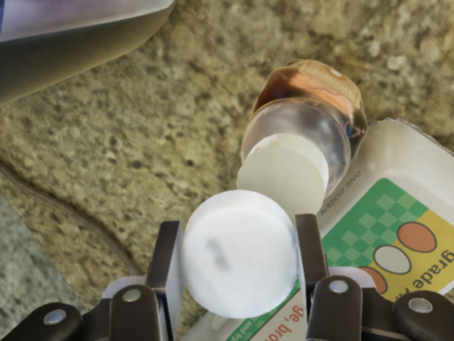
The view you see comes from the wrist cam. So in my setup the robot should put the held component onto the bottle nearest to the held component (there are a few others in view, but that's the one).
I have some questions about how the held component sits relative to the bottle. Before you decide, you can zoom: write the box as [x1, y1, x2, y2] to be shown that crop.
[150, 101, 390, 341]
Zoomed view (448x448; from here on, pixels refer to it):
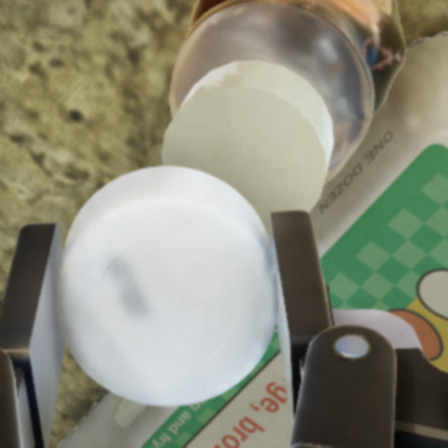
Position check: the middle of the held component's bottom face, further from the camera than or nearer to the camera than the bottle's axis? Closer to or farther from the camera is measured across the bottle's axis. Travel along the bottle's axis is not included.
Further
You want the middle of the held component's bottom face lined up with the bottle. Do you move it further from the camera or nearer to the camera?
Nearer
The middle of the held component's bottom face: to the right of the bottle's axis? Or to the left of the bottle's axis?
Left
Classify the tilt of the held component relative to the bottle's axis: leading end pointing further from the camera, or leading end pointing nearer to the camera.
Further
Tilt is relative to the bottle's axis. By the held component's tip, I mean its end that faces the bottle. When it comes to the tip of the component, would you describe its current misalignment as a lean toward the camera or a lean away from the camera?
Away
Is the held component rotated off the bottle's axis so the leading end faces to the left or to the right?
Left
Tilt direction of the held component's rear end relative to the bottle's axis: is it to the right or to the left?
Right
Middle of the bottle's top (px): (242, 164)
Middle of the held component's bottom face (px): (167, 267)
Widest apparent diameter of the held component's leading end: 210 px
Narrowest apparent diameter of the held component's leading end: 197 px
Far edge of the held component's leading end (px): (131, 358)
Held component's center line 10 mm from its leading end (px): (167, 286)
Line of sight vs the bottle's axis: 28°
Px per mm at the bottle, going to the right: 4.8
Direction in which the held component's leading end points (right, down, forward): [0.04, -0.20, 0.98]
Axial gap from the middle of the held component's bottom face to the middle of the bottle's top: 25 mm
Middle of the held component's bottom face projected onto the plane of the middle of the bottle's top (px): (196, 207)
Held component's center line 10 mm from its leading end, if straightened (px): (153, 296)
